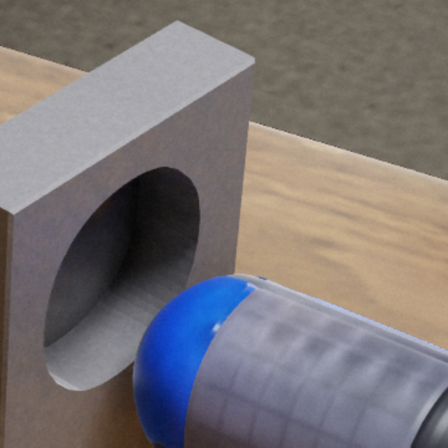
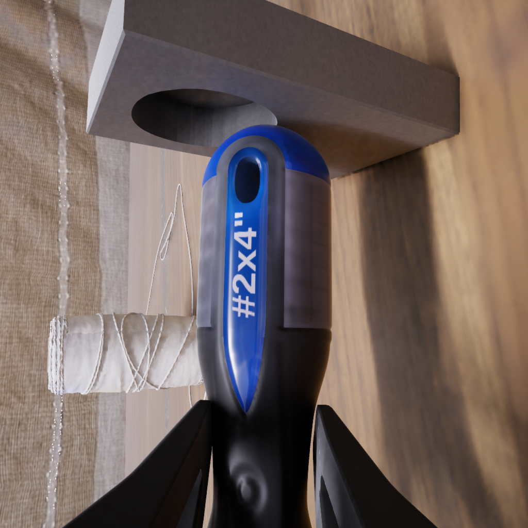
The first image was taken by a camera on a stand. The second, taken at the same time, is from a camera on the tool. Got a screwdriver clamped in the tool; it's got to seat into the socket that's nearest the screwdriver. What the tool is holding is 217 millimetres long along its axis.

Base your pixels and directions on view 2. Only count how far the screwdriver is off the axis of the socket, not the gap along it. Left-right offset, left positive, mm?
-16.8 mm
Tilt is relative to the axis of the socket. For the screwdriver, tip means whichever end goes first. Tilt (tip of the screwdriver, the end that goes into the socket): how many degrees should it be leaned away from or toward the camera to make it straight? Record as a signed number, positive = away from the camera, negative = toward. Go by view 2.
-6.0°
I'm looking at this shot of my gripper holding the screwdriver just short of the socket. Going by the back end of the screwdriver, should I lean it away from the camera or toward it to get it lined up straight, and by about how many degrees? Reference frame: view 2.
Away from the camera, 6.0°
